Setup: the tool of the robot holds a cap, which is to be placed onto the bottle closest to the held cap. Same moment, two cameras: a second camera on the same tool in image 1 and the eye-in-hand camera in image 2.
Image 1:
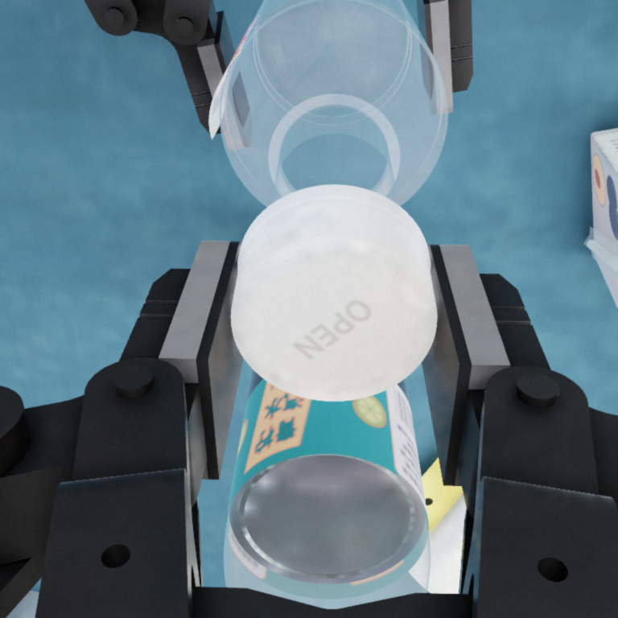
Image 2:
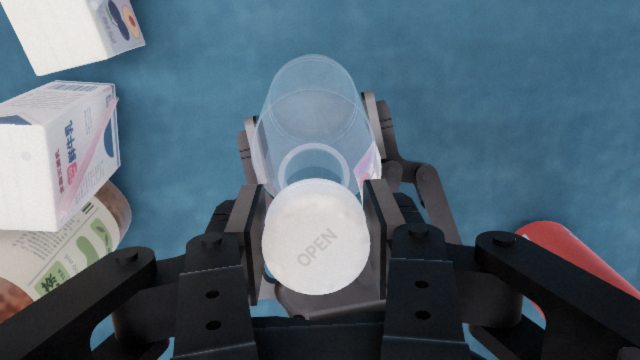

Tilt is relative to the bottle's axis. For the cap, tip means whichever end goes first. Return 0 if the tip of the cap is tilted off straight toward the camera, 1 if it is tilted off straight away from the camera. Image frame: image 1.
0
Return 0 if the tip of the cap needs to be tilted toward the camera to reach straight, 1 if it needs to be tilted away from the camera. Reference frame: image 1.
1
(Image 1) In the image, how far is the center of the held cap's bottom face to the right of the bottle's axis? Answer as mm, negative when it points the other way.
0
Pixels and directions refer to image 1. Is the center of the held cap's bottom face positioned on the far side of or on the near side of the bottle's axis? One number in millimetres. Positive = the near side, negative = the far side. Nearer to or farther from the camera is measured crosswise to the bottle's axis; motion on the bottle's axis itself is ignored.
-3
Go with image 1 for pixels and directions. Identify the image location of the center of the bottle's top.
[333, 161]
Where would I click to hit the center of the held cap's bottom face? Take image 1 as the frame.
[333, 269]
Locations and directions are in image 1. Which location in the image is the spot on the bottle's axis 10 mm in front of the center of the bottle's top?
[333, 177]
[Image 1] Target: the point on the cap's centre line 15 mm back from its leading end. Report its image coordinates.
[333, 322]
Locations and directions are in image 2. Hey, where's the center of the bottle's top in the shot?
[314, 178]
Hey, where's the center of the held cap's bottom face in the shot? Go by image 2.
[315, 226]
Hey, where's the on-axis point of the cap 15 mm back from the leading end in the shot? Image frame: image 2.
[316, 245]
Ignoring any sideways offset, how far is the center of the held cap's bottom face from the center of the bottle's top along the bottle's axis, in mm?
48 mm
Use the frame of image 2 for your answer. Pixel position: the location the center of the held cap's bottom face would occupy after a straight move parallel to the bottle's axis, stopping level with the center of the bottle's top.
[314, 172]
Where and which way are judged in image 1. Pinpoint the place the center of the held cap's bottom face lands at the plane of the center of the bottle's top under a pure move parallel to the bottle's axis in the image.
[333, 173]
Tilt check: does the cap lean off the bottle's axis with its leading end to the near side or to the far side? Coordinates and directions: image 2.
far side
